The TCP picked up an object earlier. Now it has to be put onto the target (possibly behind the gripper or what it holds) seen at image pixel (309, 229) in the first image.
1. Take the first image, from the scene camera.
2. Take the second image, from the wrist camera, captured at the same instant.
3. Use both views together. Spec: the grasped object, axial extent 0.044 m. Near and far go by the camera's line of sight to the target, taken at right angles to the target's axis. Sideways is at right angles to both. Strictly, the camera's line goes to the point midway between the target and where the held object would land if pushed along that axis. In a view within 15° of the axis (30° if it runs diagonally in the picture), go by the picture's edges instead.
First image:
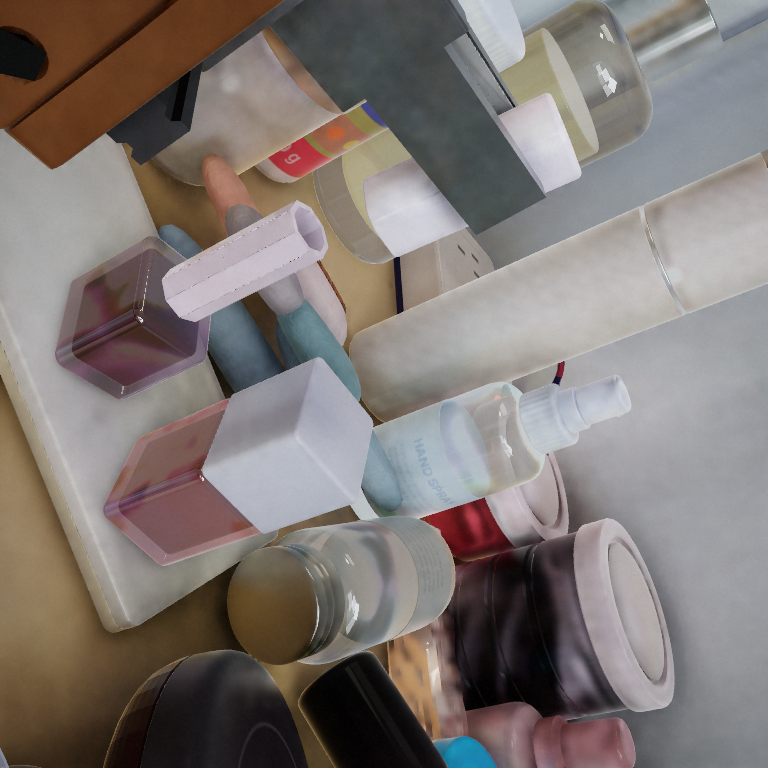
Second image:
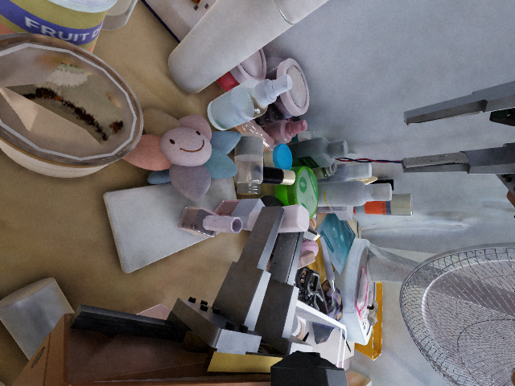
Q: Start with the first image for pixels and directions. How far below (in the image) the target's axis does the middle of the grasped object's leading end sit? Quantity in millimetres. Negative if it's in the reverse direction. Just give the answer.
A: 5.2
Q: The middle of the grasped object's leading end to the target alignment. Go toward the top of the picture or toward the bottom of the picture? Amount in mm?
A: Up, 5.2 mm
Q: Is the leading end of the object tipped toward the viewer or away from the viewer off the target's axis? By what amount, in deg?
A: Toward, 7°
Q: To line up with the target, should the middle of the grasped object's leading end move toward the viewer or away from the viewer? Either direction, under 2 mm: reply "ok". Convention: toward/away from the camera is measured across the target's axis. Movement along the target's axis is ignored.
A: ok
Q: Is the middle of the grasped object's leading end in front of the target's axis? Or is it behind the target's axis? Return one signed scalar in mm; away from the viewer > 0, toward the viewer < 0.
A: 0.7
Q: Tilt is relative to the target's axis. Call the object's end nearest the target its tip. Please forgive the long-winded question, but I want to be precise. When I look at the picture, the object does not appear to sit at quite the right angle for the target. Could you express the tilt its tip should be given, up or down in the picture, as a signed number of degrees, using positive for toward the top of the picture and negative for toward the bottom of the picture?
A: -3°
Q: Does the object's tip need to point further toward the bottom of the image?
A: Yes
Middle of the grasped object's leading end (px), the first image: [380, 218]
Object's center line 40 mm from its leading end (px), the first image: [550, 141]
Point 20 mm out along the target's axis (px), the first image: [382, 190]
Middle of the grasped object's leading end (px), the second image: [254, 222]
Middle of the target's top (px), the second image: [236, 225]
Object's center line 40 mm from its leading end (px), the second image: [299, 218]
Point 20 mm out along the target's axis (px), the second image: [254, 227]
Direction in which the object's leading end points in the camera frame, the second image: [-0.74, 0.18, 0.65]
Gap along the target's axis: 16.3 mm
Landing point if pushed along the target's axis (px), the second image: [240, 221]
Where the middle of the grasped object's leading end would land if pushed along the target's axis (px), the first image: [321, 248]
